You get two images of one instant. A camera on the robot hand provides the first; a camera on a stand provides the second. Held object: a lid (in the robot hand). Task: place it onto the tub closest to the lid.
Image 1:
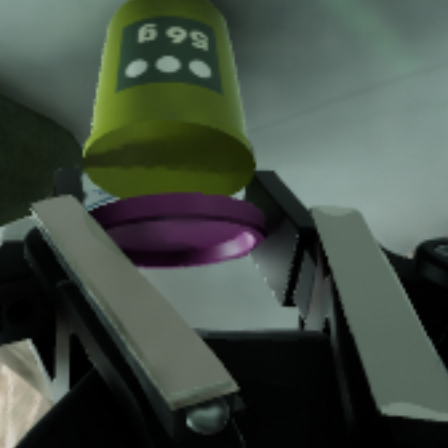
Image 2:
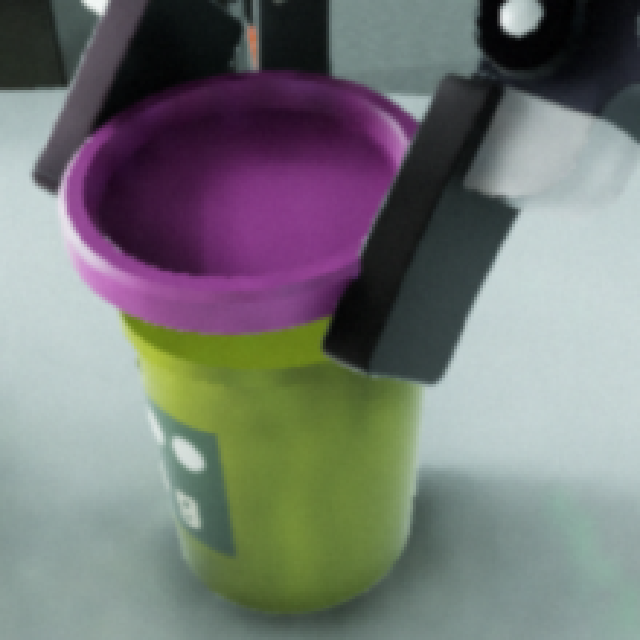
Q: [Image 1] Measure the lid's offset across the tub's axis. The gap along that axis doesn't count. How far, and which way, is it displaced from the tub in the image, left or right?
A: 0.9 mm right

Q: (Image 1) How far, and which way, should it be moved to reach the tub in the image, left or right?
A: 0.9 mm left

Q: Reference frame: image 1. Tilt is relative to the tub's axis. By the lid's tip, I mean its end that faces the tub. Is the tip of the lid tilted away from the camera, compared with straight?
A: No

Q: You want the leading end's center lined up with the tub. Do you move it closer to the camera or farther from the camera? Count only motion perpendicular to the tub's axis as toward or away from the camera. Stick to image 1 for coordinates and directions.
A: Closer

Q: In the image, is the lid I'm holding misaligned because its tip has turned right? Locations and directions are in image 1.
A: No

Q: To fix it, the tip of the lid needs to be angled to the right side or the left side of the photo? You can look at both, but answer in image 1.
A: It needs to be angled to the right side.
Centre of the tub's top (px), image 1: (167, 169)
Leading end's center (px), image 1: (168, 224)
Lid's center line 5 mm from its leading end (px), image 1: (169, 242)
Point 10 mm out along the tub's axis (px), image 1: (166, 202)
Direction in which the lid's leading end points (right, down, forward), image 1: [0.00, -0.93, 0.37]
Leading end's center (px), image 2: (251, 205)
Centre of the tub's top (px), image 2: (279, 271)
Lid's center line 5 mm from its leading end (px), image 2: (248, 175)
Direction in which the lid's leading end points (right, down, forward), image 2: [0.06, 0.82, 0.58]
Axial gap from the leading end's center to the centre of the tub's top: 13.9 mm
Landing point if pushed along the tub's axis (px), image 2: (261, 292)
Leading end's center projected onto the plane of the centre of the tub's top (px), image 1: (170, 180)
